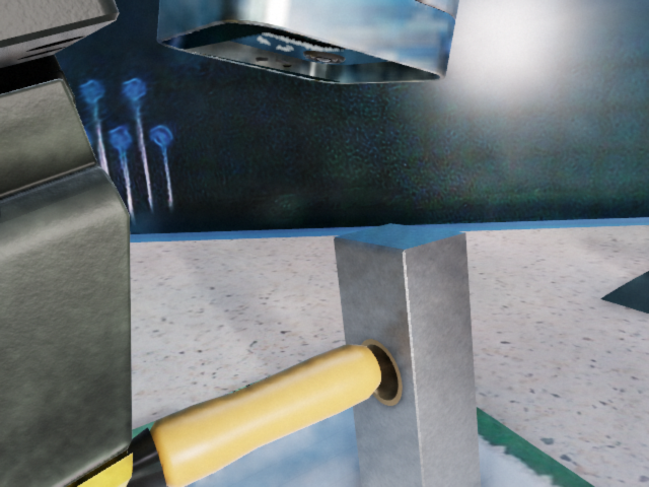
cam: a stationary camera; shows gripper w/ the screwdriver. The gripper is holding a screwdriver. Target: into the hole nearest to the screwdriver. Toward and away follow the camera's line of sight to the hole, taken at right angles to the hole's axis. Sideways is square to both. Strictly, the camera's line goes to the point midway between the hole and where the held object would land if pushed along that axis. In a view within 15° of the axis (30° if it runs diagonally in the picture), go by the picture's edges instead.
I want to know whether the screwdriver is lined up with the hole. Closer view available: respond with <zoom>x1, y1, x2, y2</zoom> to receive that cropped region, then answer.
<zoom>170, 167, 490, 487</zoom>
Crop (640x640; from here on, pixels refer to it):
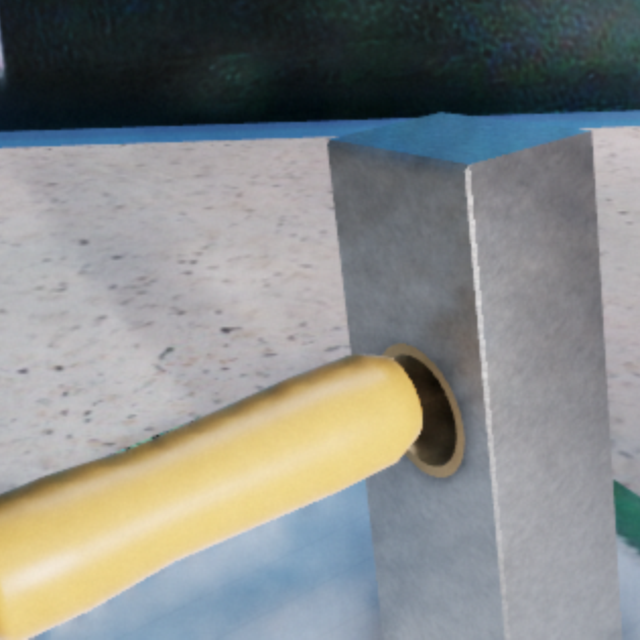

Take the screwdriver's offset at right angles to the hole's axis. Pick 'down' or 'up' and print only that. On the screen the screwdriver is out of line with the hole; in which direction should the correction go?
down

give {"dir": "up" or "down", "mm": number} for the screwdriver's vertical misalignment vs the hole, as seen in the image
{"dir": "up", "mm": 2.6}

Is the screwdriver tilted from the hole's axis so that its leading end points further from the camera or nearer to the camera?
Nearer

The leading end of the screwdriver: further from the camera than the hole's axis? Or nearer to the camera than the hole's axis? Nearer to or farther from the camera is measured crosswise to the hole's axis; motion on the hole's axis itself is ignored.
Nearer

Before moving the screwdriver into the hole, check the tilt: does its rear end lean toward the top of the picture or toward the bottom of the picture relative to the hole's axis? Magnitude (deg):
Down, 1°
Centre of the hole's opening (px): [418, 410]
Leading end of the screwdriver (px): [401, 394]
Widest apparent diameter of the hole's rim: 119 px
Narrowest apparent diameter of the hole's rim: 60 px
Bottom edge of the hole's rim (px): [441, 466]
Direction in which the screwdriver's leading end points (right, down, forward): [0.85, -0.24, 0.47]
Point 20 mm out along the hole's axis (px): [294, 463]
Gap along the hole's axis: 5.3 mm
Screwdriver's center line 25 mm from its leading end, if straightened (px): [232, 465]
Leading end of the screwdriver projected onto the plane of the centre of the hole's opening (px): [433, 381]
